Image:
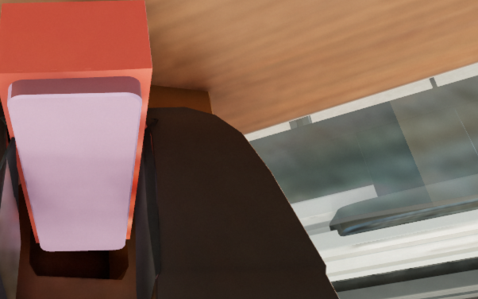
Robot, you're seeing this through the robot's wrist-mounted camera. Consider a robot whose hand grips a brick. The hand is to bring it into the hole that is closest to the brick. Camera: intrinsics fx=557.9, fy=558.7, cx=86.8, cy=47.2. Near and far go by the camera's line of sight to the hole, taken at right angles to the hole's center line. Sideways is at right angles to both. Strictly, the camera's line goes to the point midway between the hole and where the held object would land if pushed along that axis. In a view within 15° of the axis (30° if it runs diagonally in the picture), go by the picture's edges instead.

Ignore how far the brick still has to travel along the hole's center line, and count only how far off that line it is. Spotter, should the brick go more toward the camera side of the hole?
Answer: Yes

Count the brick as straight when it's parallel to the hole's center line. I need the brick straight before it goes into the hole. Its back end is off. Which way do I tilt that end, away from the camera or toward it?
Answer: Away from the camera.

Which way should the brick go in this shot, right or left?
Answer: It should go right.

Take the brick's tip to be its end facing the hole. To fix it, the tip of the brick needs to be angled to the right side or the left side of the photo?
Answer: It needs to be angled to the left side.
